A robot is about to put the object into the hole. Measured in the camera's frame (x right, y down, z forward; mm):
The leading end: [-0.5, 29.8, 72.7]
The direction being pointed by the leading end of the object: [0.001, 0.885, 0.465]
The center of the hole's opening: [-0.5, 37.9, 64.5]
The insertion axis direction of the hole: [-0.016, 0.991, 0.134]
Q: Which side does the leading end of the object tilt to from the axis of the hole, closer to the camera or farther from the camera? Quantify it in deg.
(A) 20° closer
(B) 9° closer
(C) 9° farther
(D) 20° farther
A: D
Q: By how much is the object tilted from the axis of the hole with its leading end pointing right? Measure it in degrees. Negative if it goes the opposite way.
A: 1
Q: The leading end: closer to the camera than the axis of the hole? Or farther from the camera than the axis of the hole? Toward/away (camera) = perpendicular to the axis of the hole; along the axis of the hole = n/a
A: farther
